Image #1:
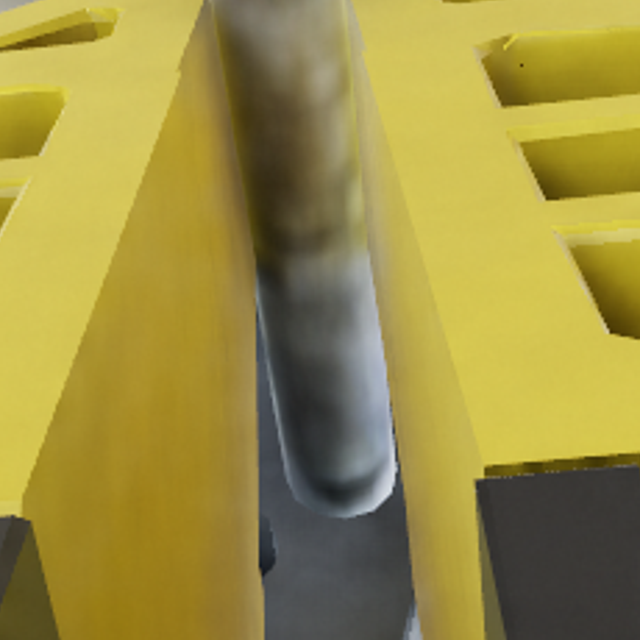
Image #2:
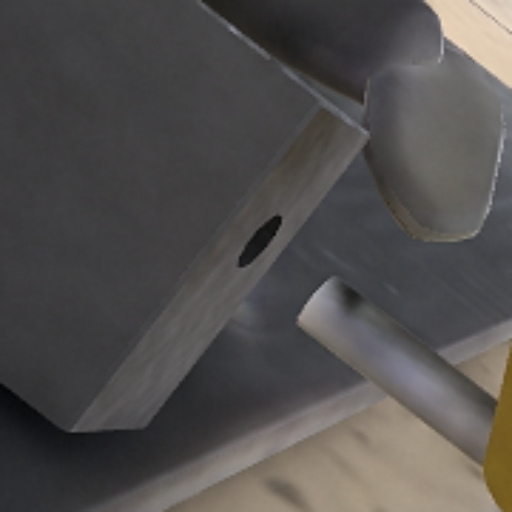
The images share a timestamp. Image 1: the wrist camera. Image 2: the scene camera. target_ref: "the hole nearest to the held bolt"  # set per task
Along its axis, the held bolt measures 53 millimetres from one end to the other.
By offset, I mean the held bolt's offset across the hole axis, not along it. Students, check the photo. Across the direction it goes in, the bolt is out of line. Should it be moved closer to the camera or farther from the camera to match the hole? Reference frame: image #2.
Farther
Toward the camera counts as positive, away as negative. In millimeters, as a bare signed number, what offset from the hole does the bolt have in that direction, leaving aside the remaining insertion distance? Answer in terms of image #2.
7.7
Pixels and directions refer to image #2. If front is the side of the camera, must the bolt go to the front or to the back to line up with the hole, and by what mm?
To the back, 7.7 mm.
